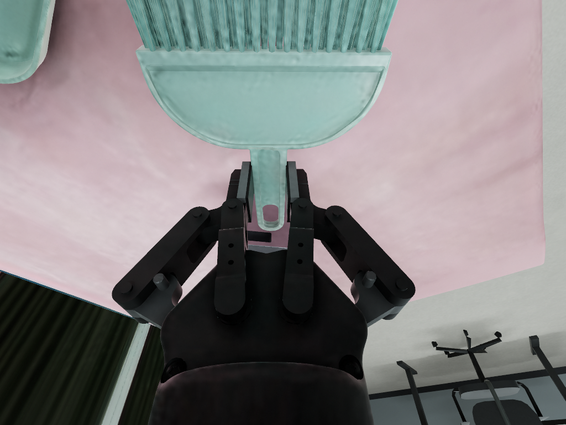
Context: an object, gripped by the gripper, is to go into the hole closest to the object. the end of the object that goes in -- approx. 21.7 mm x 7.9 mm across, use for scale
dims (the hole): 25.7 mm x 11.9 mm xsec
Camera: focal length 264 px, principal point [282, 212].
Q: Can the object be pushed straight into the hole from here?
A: No. Tilt the object's tail end 9° right, pivoting on its leading end. Shift the object 10.2 mm left and 10.7 mm to the far side. Then push it straight in.
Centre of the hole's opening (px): [257, 236]
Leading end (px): [271, 227]
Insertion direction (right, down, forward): [-0.16, 0.69, 0.70]
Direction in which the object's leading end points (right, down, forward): [-0.01, 0.69, 0.72]
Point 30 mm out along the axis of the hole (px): [261, 214]
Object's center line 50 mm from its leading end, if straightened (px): [280, 182]
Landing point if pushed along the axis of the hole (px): [267, 247]
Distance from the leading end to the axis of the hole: 14.8 mm
